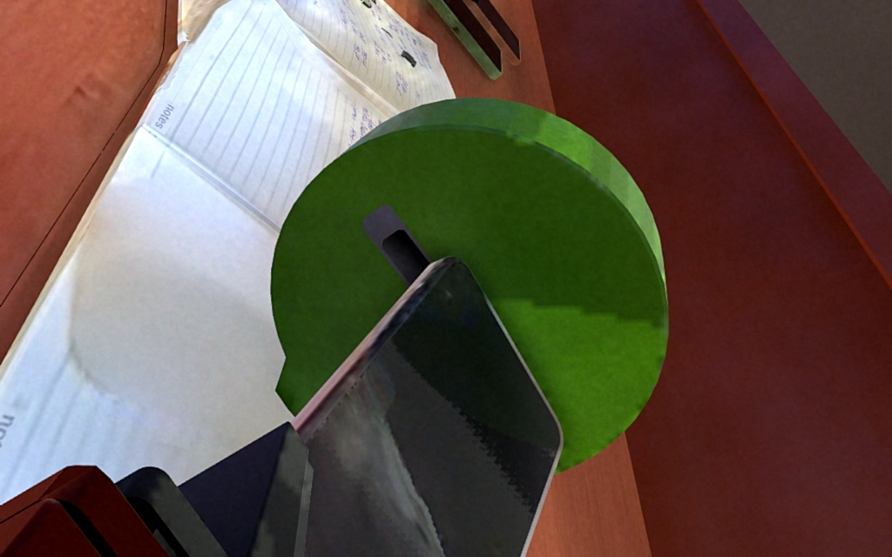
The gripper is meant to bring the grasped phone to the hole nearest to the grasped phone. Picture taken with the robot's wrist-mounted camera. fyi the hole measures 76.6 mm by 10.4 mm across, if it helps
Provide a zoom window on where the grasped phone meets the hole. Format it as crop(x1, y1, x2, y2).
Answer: crop(240, 27, 770, 557)
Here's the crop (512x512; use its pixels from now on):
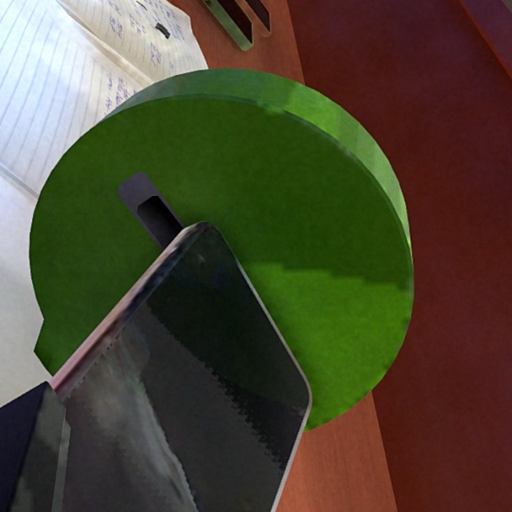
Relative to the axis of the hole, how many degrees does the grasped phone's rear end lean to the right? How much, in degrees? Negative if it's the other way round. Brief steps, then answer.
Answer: Leading end at (254, 309)
50 mm back along its center line: (206, 397)
If it were straight, that would be at (229, 397)
The difference has a component of 21.8 px to the left
At about 3.55 px/mm, that's 21.8 / 3.55 = 6.1 mm
Its rear end leans asin(6.1 / 50) = 7° that way, so its leading end points to the right
Answer: -7
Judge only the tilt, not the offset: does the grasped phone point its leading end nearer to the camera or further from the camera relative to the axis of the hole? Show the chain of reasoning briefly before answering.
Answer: If it were straight, the grasped phone would be seen about 31° from end-on
It's seen about 35° from end-on
Its rear end leans 35 - 31 = 4° further from the camera, so its leading end points nearer to the camera
Answer: nearer
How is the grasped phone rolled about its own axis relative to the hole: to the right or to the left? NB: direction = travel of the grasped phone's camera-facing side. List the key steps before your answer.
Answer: Across its leading end, its midline runs from (205, 226) to (300, 388)
Matched to the hole, that would run from (197, 230) to (309, 386)
So it's rolled about 6° to the right
Answer: right
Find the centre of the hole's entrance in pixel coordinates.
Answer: (211, 287)
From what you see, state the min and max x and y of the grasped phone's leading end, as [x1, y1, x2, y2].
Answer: [194, 221, 312, 392]
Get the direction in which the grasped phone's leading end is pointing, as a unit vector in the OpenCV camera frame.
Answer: [0.34, -0.42, 0.84]
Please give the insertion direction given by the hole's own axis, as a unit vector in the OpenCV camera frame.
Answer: [0.21, -0.42, 0.88]
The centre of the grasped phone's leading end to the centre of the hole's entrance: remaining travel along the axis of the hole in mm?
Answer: 5.1 mm
